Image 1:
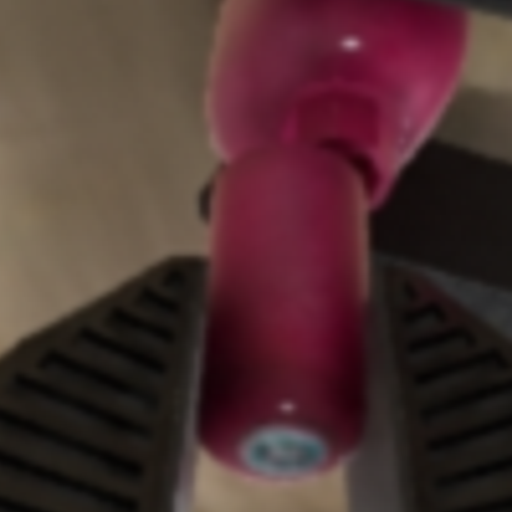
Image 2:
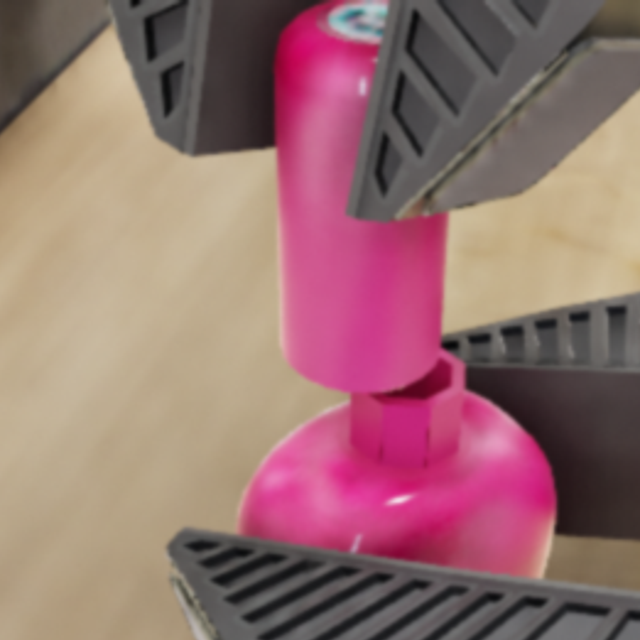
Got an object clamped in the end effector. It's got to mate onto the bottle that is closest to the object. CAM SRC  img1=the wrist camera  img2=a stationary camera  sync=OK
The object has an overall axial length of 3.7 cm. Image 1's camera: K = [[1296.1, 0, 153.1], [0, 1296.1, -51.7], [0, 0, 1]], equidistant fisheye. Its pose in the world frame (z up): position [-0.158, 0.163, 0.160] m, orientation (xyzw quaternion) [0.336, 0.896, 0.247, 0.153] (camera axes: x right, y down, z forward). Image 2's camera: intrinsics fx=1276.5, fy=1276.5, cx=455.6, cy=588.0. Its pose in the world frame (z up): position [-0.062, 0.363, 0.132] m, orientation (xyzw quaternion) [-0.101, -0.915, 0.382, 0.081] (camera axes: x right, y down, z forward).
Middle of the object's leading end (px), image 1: (288, 194)
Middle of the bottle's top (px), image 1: (337, 180)
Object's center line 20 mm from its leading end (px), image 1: (284, 325)
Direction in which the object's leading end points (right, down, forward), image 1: [0.10, -0.56, 0.82]
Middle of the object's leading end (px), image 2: (361, 348)
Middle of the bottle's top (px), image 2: (409, 372)
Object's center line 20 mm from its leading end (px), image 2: (364, 185)
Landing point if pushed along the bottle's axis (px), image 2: (360, 360)
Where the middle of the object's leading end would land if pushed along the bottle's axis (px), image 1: (289, 184)
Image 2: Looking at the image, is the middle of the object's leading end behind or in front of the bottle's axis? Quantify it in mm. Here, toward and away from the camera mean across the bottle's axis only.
Behind, 1.8 mm
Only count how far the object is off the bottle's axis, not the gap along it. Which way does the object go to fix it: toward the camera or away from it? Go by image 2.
Toward the camera, 1.8 mm.
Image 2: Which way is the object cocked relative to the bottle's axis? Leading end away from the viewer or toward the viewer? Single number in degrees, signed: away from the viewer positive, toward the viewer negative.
1.1
